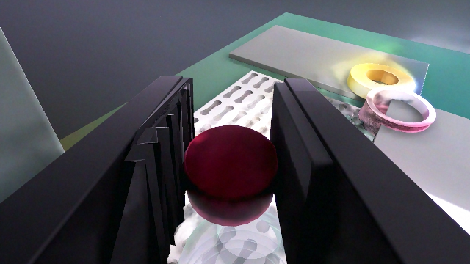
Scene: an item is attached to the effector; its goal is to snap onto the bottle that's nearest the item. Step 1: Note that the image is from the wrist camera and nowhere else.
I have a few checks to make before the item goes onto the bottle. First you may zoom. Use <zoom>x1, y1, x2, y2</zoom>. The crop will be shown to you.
<zoom>180, 74, 370, 264</zoom>
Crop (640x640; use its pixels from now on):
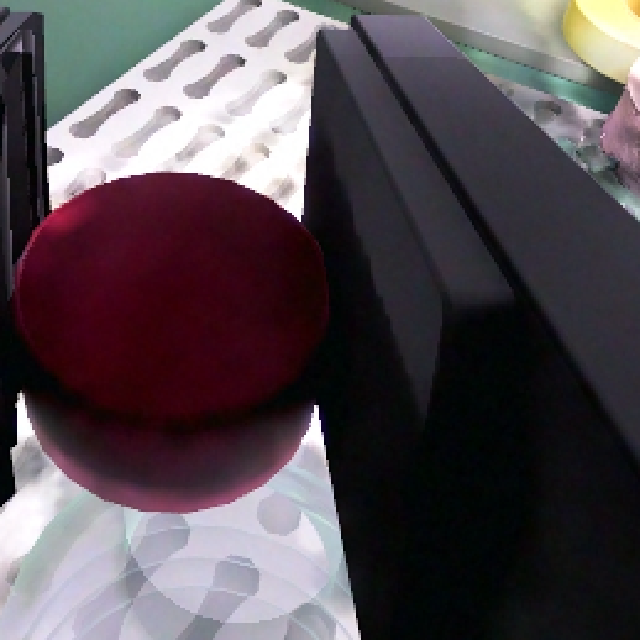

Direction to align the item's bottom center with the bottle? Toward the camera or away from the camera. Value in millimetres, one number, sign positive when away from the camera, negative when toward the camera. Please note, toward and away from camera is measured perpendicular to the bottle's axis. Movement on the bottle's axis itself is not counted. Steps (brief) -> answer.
Bottom at (170, 379), bottle at (235, 510)
Gap along the axis ≈ 18.3 mm
Pushed straight on, it lands at (167, 491)
Its miss has a component of 12.7 px away from the camera
Scale that way ≈ 9.11 px/mm
Offset = 12.7 / 9.11 = 1.4 mm
Answer: -1.4

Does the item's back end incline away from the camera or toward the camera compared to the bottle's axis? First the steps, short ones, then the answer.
If it were straight, the item would be seen about 37° from end-on
It's seen about 32° from end-on
Its back end leans 37 - 32 = 5° toward the camera, so its bottom points away from the camera
Answer: toward

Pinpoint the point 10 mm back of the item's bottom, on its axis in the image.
(172, 310)

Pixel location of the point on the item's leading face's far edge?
(183, 266)

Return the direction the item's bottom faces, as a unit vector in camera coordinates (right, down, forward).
[-0.02, 0.69, 0.72]

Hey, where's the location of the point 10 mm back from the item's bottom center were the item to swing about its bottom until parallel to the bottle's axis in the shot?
(173, 301)
